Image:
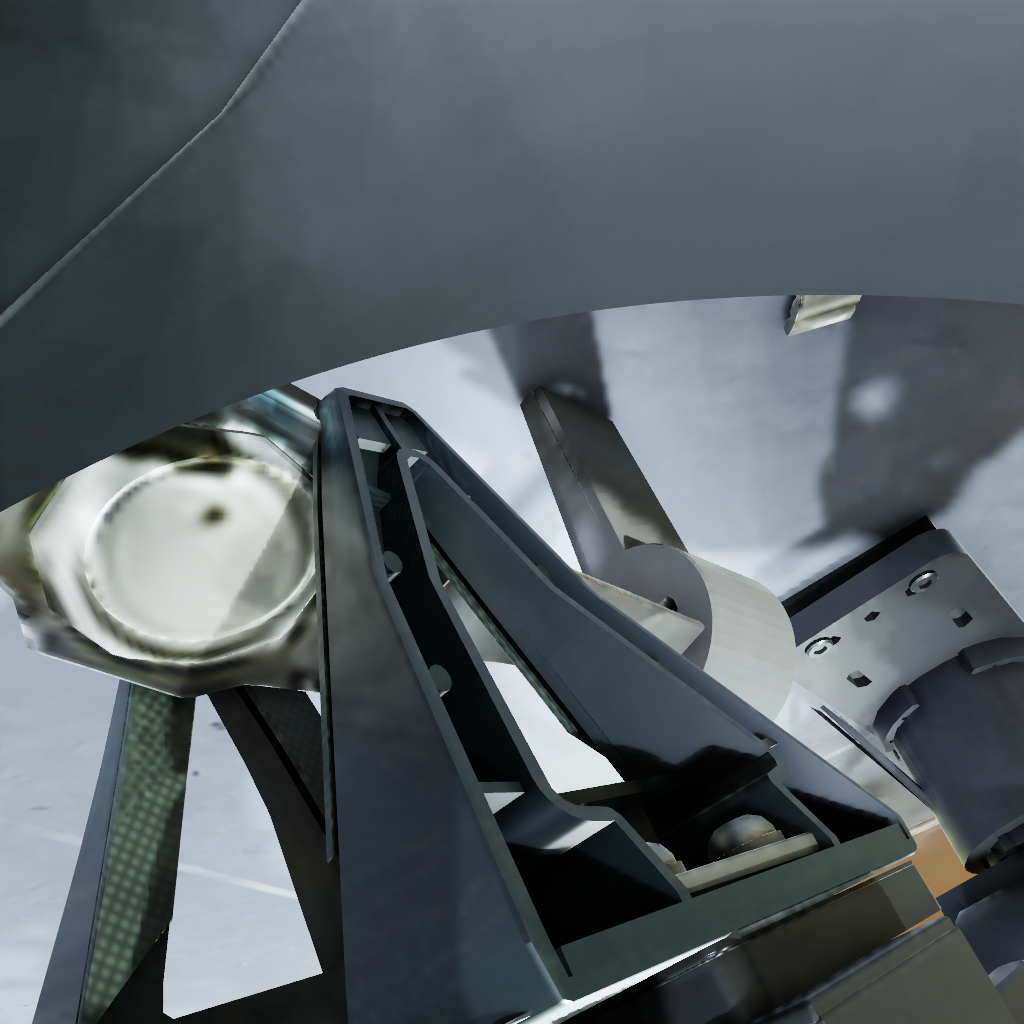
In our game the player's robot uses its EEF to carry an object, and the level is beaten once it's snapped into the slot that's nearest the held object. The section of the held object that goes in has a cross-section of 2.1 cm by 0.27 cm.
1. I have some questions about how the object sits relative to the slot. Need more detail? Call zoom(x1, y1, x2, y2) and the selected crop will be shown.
zoom(520, 530, 830, 840)
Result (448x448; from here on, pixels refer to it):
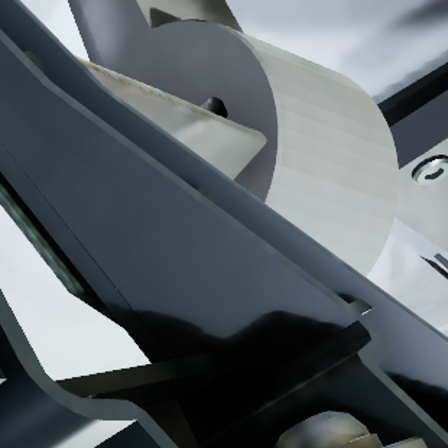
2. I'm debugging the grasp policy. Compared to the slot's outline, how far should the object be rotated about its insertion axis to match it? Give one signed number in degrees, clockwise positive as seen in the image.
12°
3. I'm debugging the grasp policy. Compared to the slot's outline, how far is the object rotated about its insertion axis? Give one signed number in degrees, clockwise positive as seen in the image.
-12°
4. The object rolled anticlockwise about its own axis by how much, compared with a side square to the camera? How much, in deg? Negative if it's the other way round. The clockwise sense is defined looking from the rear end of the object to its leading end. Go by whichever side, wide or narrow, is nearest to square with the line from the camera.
-29
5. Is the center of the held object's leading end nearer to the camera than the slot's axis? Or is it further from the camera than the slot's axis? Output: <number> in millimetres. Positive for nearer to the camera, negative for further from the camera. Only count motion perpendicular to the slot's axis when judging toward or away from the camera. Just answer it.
11.2
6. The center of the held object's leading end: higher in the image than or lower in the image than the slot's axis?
Lower
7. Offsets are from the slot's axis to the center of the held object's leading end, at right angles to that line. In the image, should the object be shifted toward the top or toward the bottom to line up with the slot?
Toward the top
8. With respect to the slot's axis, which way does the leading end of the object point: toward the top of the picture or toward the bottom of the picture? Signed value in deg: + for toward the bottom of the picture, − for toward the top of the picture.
1
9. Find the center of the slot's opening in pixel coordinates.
[166, 153]
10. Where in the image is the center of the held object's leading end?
[215, 193]
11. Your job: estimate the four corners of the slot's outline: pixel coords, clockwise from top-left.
[106, 188], [217, 91], [229, 115], [116, 212]
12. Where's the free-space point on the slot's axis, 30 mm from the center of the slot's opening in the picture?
[7, 102]
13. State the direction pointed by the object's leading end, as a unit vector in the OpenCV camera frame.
[0.73, 0.30, 0.62]
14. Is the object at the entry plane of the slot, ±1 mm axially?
Yes
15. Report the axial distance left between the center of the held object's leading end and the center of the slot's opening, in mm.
0.8
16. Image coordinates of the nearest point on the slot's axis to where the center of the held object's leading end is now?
[162, 151]
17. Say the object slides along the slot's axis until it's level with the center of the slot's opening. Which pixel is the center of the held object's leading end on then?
[219, 194]
